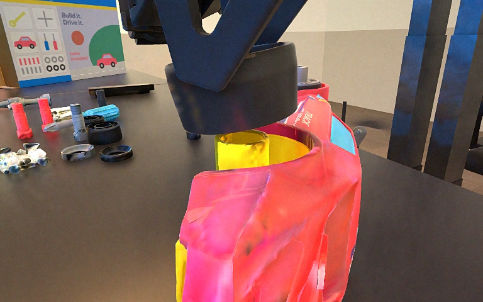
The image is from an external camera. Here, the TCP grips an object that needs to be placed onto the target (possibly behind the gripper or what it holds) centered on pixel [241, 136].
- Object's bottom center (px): (239, 114)
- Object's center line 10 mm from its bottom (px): (235, 89)
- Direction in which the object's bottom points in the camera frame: [0.17, 0.92, 0.36]
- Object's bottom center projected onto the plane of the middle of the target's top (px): (240, 129)
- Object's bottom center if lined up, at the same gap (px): (241, 120)
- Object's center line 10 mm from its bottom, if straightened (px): (239, 88)
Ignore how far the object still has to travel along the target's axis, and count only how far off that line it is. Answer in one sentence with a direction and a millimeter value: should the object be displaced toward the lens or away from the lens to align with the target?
It should be displaced 9 mm toward the lens.
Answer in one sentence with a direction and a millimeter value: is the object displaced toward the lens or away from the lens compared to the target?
It is displaced 9 mm away from the lens.
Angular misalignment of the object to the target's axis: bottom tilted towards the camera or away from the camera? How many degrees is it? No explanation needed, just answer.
1° away
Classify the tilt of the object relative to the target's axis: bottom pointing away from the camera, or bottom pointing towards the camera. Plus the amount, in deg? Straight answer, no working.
1° away
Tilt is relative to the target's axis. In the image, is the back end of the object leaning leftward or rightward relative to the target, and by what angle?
Leftward, 9°
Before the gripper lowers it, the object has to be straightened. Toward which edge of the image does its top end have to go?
Right
